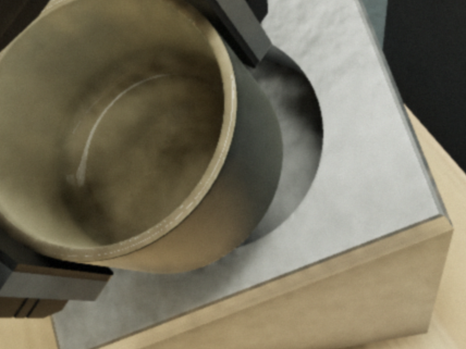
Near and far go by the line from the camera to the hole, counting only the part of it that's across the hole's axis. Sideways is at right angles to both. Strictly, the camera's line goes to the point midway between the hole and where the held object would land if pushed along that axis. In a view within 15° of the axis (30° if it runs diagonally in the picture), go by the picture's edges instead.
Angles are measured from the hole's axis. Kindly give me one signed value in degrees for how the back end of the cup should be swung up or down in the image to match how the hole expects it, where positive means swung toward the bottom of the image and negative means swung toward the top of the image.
+4°

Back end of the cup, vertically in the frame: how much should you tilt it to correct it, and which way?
4°, down

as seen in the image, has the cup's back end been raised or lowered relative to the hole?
it's been raised.

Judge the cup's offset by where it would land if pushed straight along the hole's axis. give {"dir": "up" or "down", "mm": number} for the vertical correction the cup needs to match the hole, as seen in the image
{"dir": "up", "mm": 9.0}

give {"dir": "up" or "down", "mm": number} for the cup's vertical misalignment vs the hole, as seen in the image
{"dir": "down", "mm": 9.0}

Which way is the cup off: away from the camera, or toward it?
away

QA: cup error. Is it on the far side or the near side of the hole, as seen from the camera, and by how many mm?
Far side, 1.4 mm
